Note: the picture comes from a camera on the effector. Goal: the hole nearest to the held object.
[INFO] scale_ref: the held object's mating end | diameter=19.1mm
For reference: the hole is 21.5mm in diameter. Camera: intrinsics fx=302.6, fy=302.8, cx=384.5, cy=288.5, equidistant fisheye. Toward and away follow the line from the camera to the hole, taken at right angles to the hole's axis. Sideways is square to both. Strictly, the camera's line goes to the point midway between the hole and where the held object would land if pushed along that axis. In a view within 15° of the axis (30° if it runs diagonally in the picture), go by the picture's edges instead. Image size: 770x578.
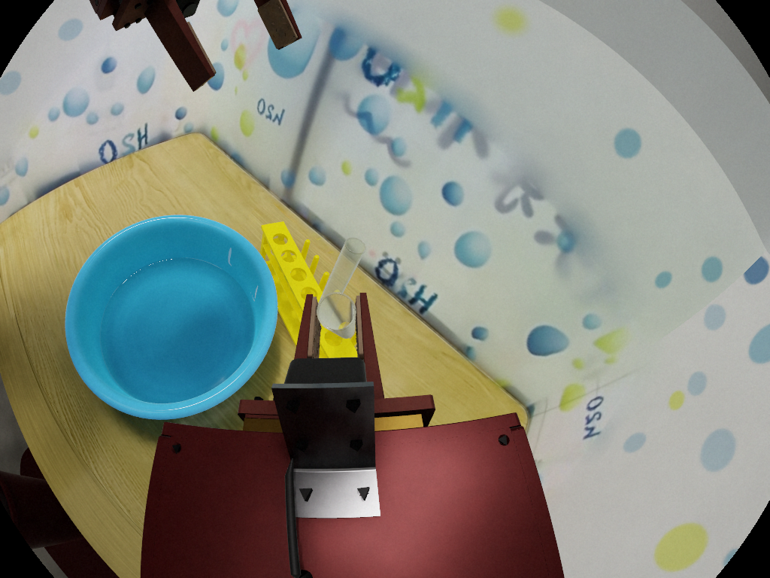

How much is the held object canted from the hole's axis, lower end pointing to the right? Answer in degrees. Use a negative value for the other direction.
3
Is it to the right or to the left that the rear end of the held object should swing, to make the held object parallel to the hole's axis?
Right
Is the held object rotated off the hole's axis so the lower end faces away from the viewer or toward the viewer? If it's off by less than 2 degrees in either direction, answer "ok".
Away
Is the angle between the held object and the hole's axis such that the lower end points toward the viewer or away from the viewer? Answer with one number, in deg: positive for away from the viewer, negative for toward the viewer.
32
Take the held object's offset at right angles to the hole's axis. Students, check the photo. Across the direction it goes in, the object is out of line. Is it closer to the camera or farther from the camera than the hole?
Farther
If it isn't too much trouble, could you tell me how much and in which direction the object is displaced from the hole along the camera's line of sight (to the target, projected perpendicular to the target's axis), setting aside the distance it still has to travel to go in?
11.9 mm away from the camera
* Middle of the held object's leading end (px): (346, 330)
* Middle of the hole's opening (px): (333, 337)
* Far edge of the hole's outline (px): (337, 331)
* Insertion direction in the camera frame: [-0.40, 0.57, 0.72]
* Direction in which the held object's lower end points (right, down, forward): [-0.10, 0.18, 0.98]
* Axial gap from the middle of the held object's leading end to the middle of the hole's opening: 9.6 mm
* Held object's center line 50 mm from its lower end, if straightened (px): (360, 307)
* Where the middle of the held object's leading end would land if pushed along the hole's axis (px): (343, 334)
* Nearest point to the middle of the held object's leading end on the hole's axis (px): (335, 334)
